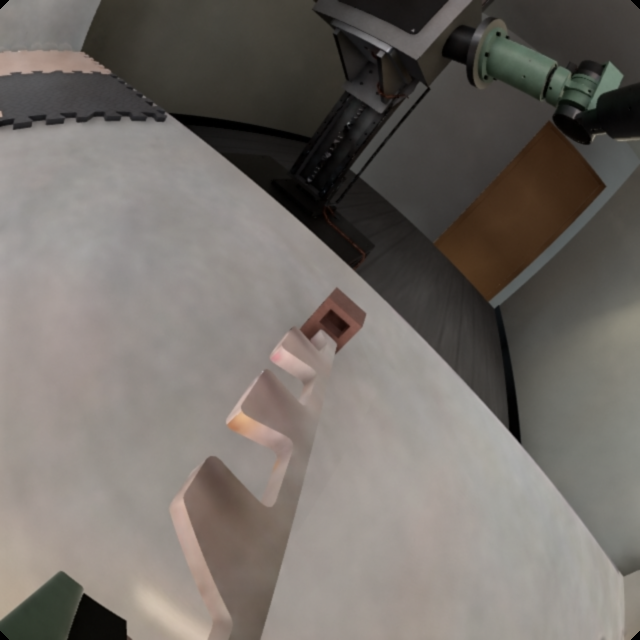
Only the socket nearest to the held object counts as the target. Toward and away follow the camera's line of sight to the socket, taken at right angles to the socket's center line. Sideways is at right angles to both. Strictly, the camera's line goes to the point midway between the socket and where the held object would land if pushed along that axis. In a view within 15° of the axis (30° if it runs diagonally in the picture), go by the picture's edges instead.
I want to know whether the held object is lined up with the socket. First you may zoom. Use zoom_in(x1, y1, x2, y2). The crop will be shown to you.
zoom_in(280, 280, 390, 390)
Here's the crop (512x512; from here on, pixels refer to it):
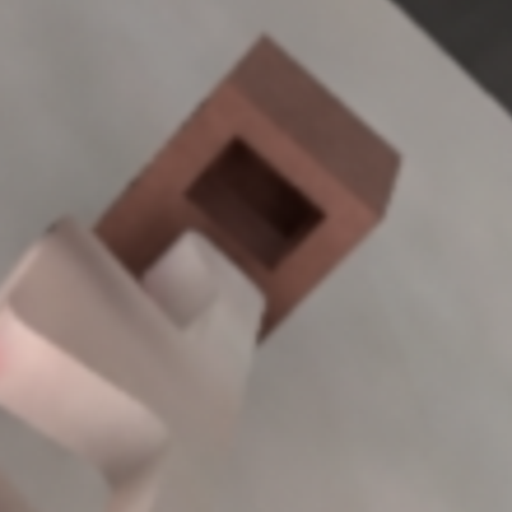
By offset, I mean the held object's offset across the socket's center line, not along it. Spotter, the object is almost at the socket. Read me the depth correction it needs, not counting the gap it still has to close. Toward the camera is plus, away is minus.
+9.8 mm
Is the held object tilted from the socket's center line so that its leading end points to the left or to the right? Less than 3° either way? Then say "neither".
Left
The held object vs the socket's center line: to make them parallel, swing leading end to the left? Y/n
No
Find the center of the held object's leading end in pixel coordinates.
(205, 282)
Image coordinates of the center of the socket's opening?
(254, 204)
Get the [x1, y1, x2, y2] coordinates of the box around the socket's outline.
[181, 133, 328, 273]
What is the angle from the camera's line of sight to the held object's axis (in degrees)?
23°
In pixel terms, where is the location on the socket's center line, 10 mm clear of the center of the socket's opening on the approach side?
(238, 231)
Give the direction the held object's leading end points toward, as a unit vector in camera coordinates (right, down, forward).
[0.14, -0.31, 0.94]
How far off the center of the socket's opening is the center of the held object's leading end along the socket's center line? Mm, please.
6.5 mm
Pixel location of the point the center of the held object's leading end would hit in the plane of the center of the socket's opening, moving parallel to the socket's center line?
(216, 264)
